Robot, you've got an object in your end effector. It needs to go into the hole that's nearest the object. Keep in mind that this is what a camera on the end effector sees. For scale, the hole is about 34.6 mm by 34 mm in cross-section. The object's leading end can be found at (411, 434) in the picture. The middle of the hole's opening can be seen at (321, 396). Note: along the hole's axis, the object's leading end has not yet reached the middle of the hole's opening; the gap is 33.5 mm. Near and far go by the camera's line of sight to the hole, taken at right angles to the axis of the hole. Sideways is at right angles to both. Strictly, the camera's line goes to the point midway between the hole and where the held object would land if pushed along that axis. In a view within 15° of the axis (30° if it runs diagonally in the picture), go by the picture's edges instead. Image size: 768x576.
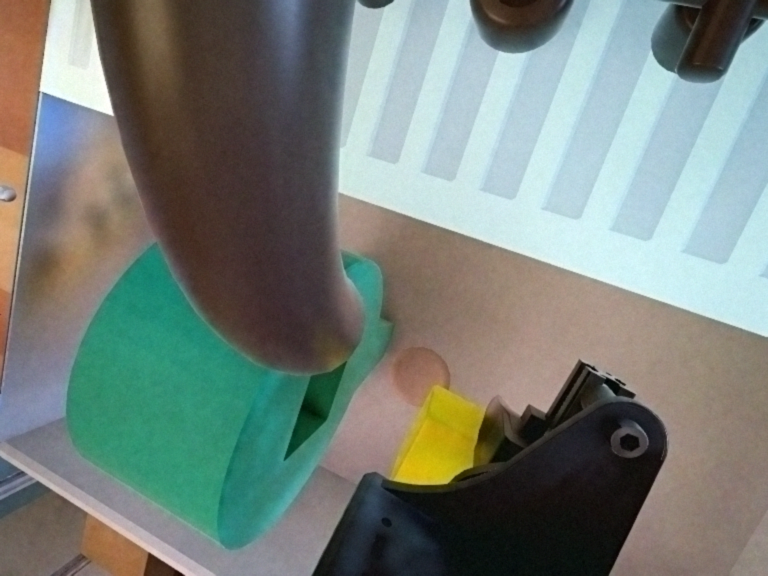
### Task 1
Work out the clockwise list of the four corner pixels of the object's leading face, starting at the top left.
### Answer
(435, 382), (426, 414), (383, 494), (399, 449)

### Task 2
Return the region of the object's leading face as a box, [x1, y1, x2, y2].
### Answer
[383, 382, 435, 494]

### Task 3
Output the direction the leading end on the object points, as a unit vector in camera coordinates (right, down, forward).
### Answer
[-0.88, -0.45, 0.13]

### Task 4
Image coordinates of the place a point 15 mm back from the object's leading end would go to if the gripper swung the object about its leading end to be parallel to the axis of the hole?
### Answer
(455, 455)

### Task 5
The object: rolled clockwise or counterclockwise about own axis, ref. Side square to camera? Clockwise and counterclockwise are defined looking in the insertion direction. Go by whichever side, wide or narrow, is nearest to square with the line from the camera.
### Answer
counterclockwise

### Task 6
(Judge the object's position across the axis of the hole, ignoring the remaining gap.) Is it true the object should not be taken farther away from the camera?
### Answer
No

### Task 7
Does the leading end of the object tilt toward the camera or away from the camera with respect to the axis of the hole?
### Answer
toward

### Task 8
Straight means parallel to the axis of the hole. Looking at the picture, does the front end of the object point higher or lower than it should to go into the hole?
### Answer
higher

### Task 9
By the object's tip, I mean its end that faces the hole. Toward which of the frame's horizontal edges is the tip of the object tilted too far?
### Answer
Toward the top edge

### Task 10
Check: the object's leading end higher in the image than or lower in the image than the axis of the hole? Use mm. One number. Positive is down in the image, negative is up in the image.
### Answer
-1.9

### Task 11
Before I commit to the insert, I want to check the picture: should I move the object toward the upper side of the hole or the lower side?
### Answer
Move it toward the lower side in the picture.

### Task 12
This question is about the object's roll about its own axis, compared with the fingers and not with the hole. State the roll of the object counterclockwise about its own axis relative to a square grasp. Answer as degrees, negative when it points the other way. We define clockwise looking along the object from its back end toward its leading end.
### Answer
0

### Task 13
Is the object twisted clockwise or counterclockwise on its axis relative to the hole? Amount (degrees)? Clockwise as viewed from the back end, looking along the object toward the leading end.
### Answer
clockwise, 2°
